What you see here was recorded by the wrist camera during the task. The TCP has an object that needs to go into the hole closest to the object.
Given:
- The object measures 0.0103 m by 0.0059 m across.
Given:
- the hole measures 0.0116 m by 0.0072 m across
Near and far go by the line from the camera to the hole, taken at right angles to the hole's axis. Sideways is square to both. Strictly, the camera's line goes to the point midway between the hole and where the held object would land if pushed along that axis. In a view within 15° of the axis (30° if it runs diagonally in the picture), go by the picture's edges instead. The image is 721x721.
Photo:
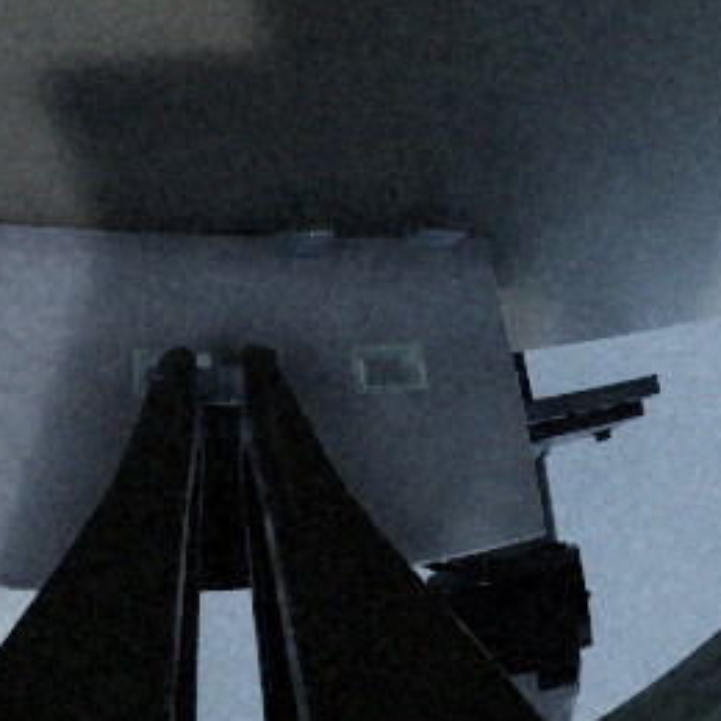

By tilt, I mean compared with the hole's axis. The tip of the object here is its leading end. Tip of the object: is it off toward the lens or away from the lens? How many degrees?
Away from the lens, 16°
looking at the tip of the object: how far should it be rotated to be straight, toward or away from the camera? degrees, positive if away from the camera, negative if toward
-16°
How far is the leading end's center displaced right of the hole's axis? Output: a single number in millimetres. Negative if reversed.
+6.8
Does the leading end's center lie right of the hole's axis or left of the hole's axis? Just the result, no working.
Right
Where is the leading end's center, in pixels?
(217, 387)
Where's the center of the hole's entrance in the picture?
(176, 375)
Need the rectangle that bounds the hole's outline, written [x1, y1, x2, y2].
[141, 354, 211, 395]
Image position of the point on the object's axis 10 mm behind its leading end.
(218, 387)
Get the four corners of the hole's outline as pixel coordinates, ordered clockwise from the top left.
(141, 354), (209, 355), (211, 395), (141, 395)
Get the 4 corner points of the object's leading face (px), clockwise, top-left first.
(186, 369), (249, 369), (249, 405), (185, 404)
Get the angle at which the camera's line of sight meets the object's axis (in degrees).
1
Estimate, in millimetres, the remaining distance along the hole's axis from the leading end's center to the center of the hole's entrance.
3.5 mm
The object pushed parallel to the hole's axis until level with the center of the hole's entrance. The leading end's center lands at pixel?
(214, 391)
